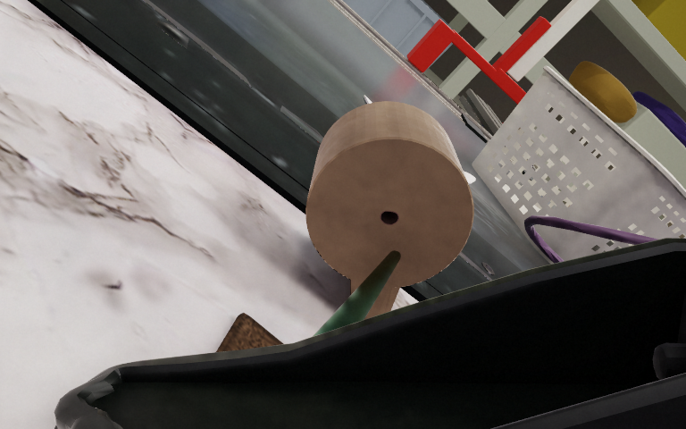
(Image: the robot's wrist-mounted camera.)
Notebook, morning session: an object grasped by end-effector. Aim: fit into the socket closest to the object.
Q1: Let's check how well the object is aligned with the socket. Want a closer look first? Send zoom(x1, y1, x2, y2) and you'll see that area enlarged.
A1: zoom(340, 170, 490, 320)
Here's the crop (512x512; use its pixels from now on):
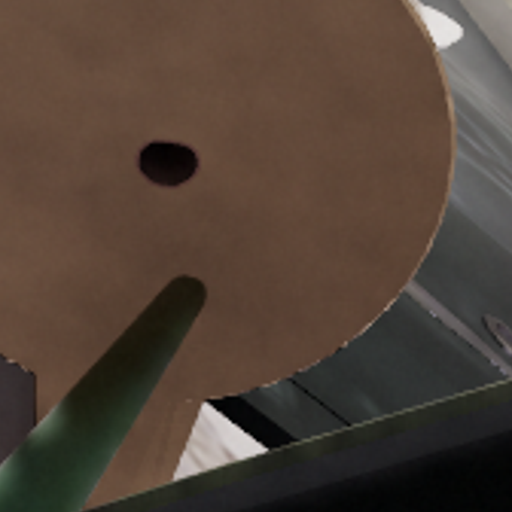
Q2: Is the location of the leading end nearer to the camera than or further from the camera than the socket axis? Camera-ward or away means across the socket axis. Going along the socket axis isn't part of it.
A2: Further
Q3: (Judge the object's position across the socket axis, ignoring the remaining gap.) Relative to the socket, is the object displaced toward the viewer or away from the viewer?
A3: Away from the viewer
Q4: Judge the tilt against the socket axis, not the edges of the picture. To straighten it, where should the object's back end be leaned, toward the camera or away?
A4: It should be leaned away from the camera.
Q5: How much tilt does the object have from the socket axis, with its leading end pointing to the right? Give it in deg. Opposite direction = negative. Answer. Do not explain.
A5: 15
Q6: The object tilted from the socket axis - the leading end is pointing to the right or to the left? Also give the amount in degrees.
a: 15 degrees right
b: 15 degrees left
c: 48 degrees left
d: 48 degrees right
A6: a
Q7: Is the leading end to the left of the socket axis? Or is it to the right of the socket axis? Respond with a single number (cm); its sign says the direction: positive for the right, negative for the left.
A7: 0.10
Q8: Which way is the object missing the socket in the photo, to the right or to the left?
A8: It's missing it to the right.
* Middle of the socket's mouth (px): (167, 164)
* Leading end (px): (191, 286)
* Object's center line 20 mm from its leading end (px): (122, 386)
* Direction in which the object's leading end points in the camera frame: [0.31, -0.27, 0.91]
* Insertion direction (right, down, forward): [0.04, -0.44, 0.90]
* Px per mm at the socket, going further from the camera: 11.1
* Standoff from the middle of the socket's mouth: 1.53 cm
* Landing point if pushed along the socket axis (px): (182, 193)
